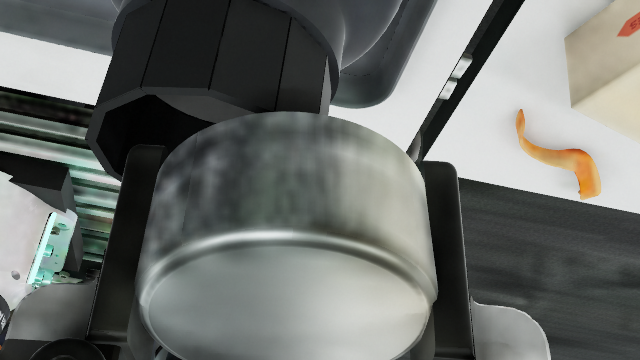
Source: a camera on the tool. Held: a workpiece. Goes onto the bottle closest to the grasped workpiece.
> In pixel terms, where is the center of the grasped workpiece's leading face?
(290, 207)
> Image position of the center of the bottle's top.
(203, 161)
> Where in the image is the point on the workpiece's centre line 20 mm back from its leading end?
(287, 301)
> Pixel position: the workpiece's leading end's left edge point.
(153, 190)
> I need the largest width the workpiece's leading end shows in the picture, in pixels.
272 px
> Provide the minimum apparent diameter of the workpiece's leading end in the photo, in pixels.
168 px
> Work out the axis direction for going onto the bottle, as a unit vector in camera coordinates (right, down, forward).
[0.11, -0.85, 0.52]
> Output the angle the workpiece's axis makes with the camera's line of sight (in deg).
52°
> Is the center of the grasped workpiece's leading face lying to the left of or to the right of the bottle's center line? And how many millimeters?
right, 17 mm
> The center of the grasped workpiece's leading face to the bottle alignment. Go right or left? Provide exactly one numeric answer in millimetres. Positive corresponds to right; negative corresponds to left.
-17
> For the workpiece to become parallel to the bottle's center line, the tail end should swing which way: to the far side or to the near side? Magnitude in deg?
far side, 9°
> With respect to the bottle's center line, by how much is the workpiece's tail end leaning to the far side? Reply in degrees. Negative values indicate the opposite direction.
-9
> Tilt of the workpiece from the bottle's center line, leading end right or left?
left
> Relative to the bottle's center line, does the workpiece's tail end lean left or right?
right
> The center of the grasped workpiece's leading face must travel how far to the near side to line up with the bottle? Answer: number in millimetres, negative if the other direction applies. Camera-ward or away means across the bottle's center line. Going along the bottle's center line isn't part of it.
0
